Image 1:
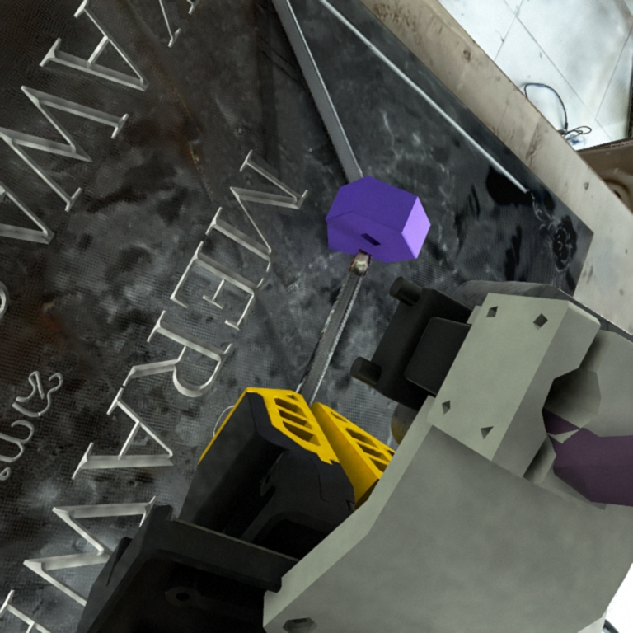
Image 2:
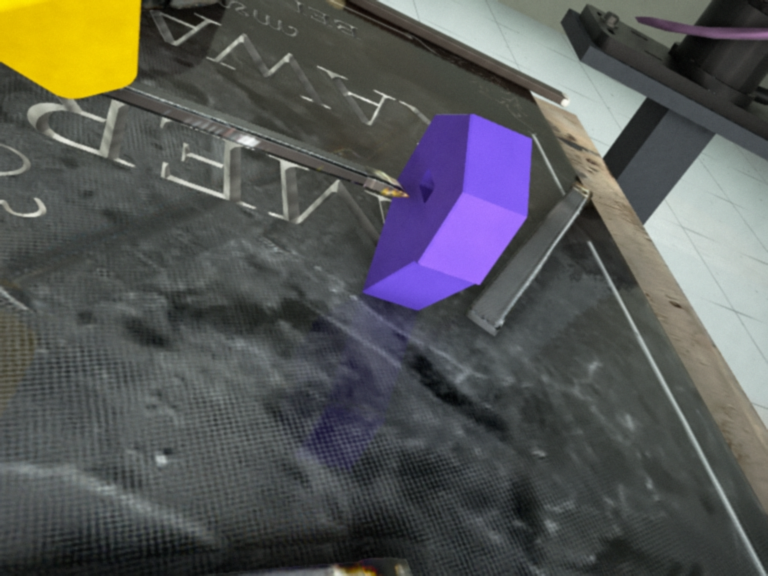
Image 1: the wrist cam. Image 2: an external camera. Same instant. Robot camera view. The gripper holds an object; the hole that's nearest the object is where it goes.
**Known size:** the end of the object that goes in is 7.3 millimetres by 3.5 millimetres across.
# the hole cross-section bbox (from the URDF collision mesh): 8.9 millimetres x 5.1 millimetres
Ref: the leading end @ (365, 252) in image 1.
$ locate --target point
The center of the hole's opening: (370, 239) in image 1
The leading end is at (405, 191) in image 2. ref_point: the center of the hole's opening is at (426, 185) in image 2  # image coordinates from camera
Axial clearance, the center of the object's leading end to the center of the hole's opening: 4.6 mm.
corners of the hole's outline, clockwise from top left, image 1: (358, 234), (366, 233), (381, 244), (374, 245)
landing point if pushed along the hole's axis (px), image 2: (422, 198)
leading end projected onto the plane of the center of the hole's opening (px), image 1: (369, 242)
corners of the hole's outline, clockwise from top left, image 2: (429, 167), (435, 187), (424, 204), (418, 184)

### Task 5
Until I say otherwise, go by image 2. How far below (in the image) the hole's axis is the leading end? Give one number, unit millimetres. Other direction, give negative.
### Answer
3.0

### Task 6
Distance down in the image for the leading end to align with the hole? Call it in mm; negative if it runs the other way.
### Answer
-3.0
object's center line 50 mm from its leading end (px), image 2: (198, 116)

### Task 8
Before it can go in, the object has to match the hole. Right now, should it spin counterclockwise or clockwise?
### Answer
clockwise

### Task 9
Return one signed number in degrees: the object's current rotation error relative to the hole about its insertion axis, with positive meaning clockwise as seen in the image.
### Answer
-10.1
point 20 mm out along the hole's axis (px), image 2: (350, 156)
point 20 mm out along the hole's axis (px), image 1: (351, 281)
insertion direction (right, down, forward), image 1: [0.40, -0.89, 0.22]
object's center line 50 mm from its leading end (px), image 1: (319, 361)

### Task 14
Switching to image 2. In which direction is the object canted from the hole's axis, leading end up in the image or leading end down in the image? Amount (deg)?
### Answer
up, 0.6°

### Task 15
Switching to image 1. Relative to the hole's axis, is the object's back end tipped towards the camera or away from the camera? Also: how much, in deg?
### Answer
away, 0.7°

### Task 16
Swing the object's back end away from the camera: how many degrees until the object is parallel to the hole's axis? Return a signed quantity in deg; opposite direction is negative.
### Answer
-0.7
